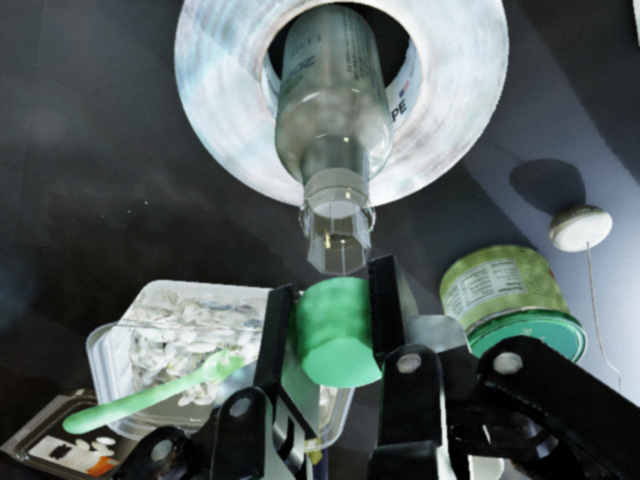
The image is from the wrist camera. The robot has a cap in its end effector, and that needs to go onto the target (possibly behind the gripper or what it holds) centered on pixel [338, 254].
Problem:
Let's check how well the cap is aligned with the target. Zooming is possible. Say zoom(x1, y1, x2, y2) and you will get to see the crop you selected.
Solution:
zoom(200, 130, 450, 380)
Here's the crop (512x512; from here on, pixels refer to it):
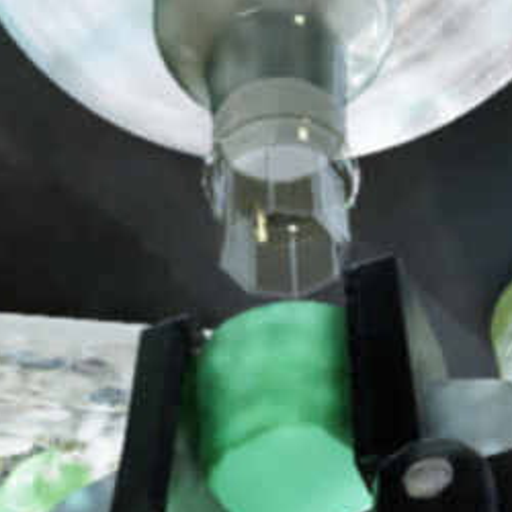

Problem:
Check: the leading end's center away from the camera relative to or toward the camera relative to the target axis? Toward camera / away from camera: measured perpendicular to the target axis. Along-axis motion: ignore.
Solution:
Toward

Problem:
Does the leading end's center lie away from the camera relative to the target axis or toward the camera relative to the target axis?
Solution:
Toward

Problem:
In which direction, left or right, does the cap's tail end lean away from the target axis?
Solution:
Right

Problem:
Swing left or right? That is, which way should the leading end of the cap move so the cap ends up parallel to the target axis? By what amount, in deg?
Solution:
Right, 3°

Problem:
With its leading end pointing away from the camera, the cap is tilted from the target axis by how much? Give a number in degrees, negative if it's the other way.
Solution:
-3

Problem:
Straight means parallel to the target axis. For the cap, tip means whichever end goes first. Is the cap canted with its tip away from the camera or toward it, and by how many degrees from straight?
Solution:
Tip toward the camera, 3°
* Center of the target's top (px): (284, 254)
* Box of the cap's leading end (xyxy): [197, 299, 382, 416]
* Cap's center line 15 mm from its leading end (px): (300, 455)
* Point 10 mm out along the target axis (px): (286, 301)
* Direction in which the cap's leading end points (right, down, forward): [-0.05, -0.70, 0.71]
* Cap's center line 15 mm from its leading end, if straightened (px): (294, 452)
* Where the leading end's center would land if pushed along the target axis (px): (284, 237)
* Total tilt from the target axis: 4°
